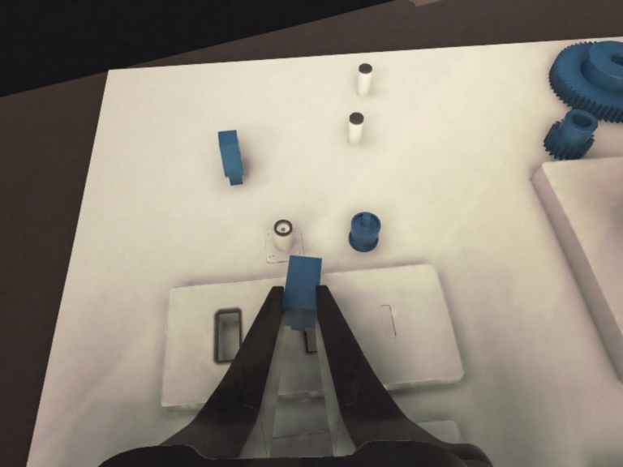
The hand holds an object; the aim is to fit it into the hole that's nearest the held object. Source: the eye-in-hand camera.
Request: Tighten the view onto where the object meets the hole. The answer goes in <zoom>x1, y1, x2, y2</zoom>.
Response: <zoom>250, 250, 390, 390</zoom>
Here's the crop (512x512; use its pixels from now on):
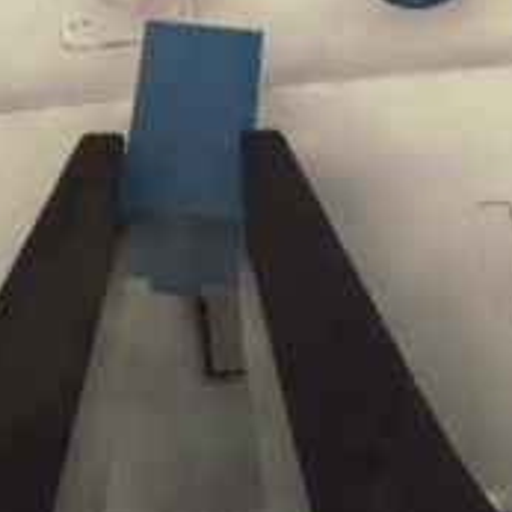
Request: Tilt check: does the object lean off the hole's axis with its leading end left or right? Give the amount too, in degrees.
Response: left, 1°
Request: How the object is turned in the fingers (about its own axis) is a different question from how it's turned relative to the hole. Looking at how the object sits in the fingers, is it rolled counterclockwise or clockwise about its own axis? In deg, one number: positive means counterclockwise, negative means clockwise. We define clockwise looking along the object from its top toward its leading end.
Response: -7
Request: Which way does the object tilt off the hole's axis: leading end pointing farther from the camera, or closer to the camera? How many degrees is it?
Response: closer, 1°
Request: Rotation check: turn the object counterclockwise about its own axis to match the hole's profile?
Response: yes
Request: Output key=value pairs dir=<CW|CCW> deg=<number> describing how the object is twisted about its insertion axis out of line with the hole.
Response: dir=CW deg=12
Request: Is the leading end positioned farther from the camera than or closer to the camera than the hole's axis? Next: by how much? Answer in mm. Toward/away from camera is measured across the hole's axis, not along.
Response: farther, 5 mm
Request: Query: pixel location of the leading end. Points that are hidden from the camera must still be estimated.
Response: (194,225)
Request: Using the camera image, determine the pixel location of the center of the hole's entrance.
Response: (254,280)
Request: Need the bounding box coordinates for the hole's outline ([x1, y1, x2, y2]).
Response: [197, 197, 312, 368]
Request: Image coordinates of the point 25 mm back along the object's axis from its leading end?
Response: (192,121)
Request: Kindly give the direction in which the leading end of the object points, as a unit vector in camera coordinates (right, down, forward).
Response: [-0.01, 0.55, 0.83]
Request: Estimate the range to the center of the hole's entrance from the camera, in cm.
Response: 19.1 cm
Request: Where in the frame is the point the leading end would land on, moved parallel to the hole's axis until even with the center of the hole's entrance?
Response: (194,240)
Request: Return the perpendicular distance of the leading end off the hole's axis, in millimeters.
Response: 8 mm
